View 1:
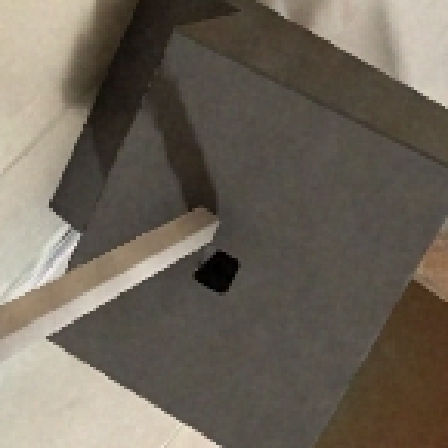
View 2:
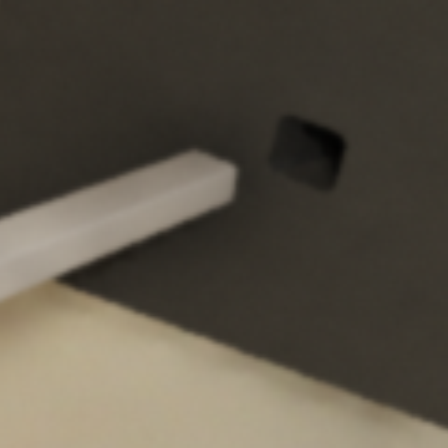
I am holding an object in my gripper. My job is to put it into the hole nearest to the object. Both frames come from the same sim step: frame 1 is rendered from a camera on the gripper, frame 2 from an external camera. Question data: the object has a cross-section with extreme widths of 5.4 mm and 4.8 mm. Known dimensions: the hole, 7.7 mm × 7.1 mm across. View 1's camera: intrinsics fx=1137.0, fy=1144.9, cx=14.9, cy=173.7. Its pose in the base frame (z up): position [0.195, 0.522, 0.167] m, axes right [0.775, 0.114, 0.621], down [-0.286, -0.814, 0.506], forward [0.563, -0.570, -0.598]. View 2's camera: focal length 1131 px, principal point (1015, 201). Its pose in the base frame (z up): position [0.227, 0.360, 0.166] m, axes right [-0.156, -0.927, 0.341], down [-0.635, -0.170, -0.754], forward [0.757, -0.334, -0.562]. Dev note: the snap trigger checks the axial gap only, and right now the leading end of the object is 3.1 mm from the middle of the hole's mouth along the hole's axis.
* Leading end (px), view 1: (203, 224)
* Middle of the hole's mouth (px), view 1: (216, 270)
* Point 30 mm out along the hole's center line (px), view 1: (168, 317)

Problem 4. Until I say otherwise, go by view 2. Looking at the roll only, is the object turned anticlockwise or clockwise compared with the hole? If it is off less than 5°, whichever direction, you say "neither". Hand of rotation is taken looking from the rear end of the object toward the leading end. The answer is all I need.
neither

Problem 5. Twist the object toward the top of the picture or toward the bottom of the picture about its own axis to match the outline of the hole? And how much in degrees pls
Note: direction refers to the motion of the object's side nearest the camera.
0°
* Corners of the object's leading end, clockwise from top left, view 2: (189, 147), (238, 166), (231, 205), (182, 187)
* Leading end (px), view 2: (210, 176)
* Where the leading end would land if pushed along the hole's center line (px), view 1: (208, 221)
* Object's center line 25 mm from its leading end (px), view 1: (150, 253)
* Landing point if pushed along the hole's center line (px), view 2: (230, 171)
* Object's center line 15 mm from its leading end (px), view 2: (96, 221)
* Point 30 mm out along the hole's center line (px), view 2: (81, 218)

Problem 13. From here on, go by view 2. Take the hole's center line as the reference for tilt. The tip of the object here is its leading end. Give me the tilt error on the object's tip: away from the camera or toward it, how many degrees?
Toward the camera, 3°

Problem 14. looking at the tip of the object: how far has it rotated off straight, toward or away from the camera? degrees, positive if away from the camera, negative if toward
-3°
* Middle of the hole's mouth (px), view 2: (307, 153)

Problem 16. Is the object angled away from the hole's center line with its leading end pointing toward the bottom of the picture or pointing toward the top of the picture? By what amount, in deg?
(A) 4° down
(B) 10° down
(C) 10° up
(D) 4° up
D

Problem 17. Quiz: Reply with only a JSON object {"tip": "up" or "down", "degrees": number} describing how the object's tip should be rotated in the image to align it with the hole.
{"tip": "down", "degrees": 4}
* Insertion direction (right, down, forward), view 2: [0.03, -0.23, 0.97]

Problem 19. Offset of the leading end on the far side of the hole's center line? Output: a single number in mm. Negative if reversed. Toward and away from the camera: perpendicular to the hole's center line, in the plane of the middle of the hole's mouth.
9
